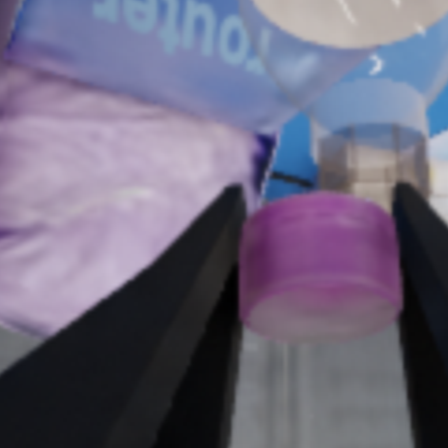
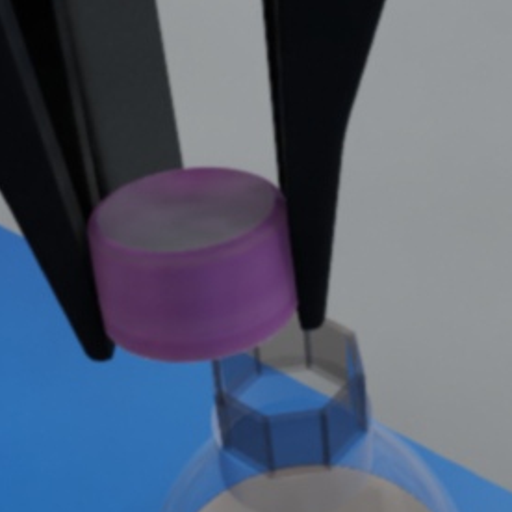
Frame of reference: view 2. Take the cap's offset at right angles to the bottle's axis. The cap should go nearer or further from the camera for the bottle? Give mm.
Nearer, 6.0 mm.
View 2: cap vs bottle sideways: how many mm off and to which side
11.8 mm, left
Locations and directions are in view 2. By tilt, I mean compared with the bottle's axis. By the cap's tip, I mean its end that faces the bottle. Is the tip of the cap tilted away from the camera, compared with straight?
No
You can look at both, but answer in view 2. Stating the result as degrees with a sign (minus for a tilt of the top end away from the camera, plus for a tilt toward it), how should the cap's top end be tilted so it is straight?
+11°
